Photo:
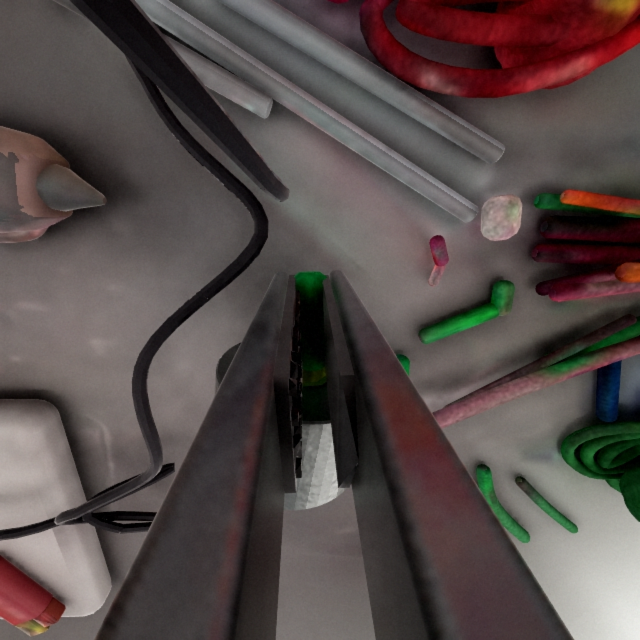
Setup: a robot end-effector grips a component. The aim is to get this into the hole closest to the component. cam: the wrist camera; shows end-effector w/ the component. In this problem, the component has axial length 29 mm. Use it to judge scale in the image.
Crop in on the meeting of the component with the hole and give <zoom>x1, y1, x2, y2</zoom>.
<zoom>230, 240, 440, 450</zoom>
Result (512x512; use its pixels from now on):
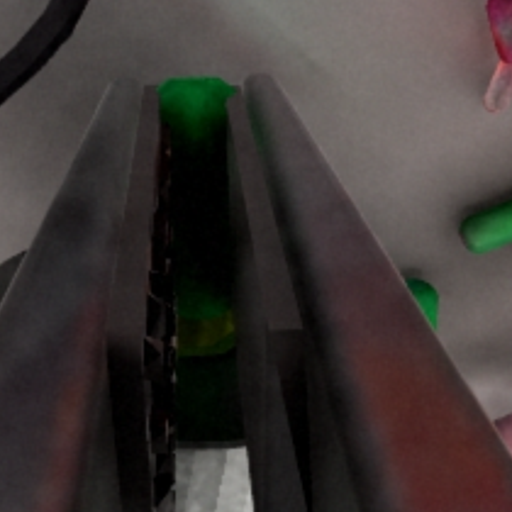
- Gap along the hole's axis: 2.7 mm
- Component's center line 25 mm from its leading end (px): (194, 109)
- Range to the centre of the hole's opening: 9.4 cm
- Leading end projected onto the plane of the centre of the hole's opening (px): (197, 328)
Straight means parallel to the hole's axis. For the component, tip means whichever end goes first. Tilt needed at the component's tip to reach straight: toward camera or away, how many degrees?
Away, 7°
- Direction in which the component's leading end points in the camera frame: [0.03, 0.98, 0.21]
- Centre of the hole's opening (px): (171, 312)
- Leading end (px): (201, 310)
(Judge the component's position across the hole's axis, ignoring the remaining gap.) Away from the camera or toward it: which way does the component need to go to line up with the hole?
away
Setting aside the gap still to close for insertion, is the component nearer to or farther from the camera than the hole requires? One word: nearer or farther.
nearer
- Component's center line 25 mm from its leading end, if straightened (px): (236, 117)
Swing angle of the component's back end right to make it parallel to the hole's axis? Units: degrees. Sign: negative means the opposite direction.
+11
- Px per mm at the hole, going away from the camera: 3.9
